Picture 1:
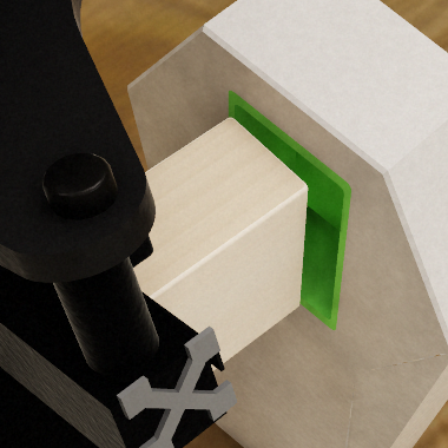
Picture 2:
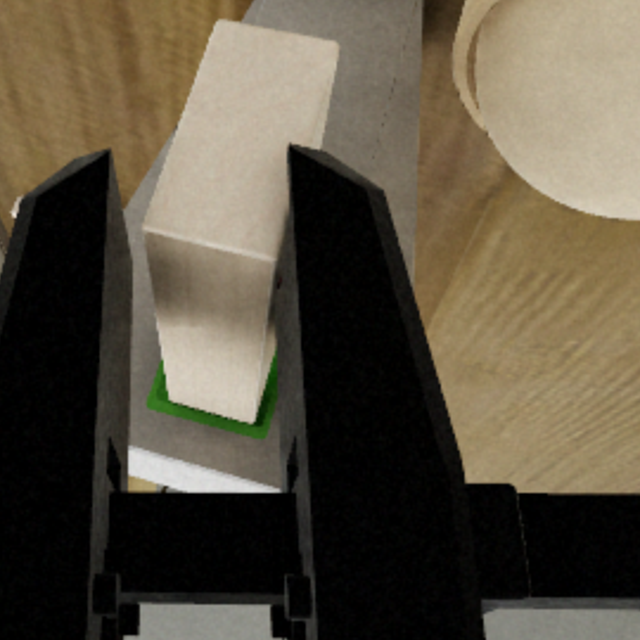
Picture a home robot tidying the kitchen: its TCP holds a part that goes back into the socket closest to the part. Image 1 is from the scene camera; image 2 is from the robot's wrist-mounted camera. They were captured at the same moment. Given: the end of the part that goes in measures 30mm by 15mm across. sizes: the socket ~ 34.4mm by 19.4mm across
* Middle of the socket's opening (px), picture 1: (285, 218)
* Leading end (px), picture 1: (268, 214)
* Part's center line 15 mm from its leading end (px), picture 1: (183, 274)
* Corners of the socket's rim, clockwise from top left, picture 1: (234, 101), (344, 189), (330, 321), (234, 242)
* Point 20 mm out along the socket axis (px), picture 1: (181, 305)
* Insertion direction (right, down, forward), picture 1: [0.60, -0.63, 0.48]
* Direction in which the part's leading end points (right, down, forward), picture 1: [0.65, -0.58, 0.48]
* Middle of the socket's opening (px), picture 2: (235, 325)
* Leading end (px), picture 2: (234, 334)
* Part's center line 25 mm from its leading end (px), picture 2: (237, 270)
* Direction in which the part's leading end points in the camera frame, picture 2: [0.08, 0.38, 0.92]
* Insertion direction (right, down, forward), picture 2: [0.14, 0.41, 0.90]
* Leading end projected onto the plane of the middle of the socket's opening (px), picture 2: (235, 340)
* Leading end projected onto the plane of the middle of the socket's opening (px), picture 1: (281, 203)
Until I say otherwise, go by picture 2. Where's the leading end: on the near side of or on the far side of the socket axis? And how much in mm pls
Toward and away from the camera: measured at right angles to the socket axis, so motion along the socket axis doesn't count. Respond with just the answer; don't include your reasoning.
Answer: 3 mm to the near side
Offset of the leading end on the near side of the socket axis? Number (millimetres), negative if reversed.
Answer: 3
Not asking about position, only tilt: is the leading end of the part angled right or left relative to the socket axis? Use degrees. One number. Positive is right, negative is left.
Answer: -3.4
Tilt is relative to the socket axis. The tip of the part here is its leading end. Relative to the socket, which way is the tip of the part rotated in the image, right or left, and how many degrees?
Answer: Left, 3.4 degrees
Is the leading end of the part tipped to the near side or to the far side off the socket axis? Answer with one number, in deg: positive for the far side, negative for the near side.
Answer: 2.2
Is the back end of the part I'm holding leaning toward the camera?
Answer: Yes.
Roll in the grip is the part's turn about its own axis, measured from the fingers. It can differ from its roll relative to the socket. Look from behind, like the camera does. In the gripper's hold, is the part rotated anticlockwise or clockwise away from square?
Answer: It's rotated clockwise by 16.7 degrees.
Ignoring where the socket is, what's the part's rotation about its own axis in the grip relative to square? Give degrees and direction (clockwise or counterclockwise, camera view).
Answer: 16.7° clockwise
